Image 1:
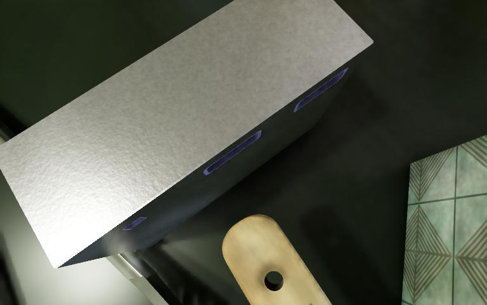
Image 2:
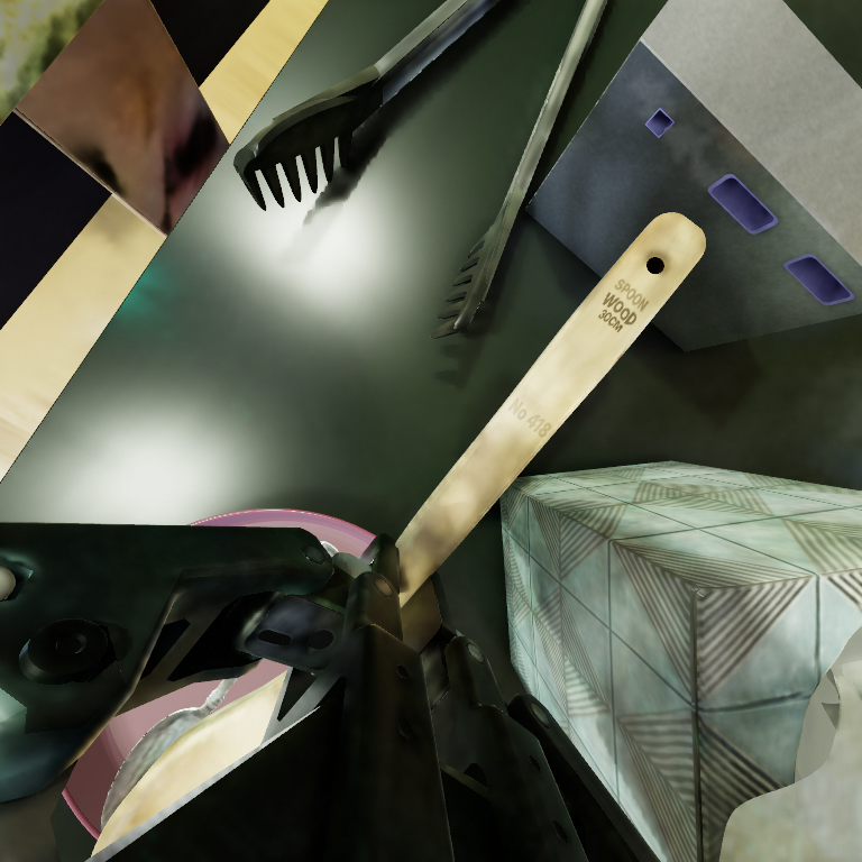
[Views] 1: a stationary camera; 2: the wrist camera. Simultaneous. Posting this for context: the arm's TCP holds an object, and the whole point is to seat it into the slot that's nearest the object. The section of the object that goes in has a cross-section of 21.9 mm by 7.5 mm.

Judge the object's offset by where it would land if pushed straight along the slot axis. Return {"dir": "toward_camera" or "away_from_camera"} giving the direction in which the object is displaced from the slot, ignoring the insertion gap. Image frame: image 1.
{"dir": "toward_camera"}

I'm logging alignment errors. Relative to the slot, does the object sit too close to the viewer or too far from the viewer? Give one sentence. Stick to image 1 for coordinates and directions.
It sits too close to the viewer.

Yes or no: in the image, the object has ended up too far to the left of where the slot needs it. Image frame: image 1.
Yes

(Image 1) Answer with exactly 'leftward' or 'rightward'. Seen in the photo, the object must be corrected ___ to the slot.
rightward

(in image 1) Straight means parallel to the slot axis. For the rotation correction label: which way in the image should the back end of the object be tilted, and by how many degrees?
Right, 3°
